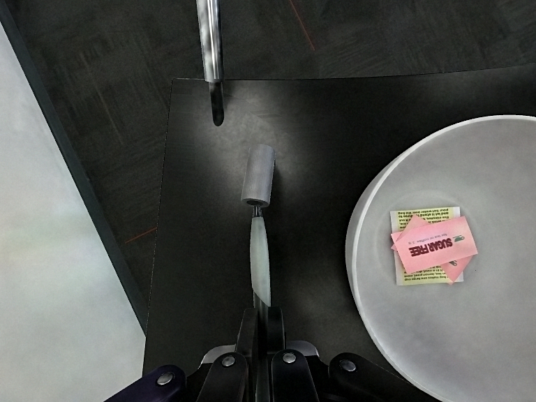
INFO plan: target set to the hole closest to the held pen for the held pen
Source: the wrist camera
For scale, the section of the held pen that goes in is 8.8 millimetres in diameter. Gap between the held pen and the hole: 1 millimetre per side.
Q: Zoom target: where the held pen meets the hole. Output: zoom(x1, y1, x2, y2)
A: zoom(220, 180, 320, 280)
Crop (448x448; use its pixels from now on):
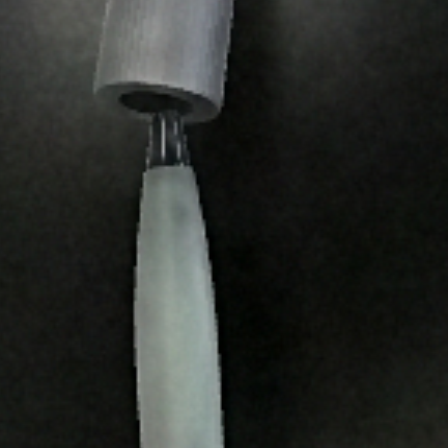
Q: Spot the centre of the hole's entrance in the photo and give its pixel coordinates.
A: (156, 104)
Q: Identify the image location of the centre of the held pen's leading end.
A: (166, 113)
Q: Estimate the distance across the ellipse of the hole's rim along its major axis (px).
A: 76
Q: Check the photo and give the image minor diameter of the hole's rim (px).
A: 23
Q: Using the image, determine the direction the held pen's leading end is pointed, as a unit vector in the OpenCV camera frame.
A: [-0.06, -0.95, 0.30]
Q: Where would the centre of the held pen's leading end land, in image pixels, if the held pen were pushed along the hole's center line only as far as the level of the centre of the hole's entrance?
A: (167, 105)
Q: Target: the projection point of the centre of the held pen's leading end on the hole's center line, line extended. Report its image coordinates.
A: (155, 112)
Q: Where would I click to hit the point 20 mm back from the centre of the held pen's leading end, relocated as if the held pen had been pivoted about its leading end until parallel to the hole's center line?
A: (146, 255)
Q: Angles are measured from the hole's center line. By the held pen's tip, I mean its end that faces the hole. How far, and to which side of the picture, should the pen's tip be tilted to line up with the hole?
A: 10° to the right
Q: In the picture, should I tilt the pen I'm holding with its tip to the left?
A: No
